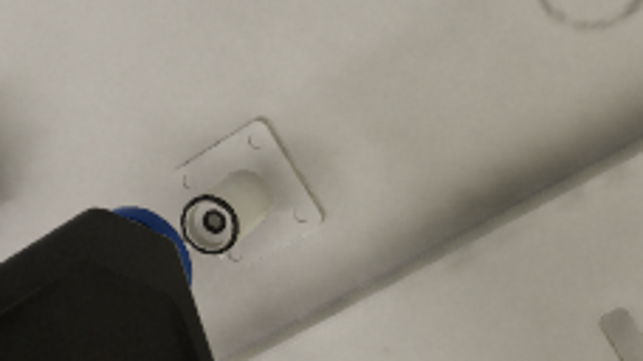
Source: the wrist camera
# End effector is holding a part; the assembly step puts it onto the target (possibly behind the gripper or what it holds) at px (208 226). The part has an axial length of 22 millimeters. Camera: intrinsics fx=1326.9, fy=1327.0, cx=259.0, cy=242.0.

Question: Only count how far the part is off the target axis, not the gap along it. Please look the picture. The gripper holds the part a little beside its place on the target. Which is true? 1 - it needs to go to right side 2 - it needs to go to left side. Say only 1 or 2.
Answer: 1

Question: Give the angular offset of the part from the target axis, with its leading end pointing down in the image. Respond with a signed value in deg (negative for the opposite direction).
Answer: -2

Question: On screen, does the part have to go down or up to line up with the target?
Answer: Down

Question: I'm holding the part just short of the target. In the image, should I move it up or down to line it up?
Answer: down

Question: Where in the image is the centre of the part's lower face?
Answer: (140, 262)

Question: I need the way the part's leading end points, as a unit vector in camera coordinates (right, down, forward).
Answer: [0.40, -0.31, 0.86]

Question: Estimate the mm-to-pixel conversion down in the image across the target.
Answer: 7.1

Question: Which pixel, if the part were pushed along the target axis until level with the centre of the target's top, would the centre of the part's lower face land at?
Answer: (202, 216)

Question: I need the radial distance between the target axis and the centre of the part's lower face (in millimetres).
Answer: 1.5 mm
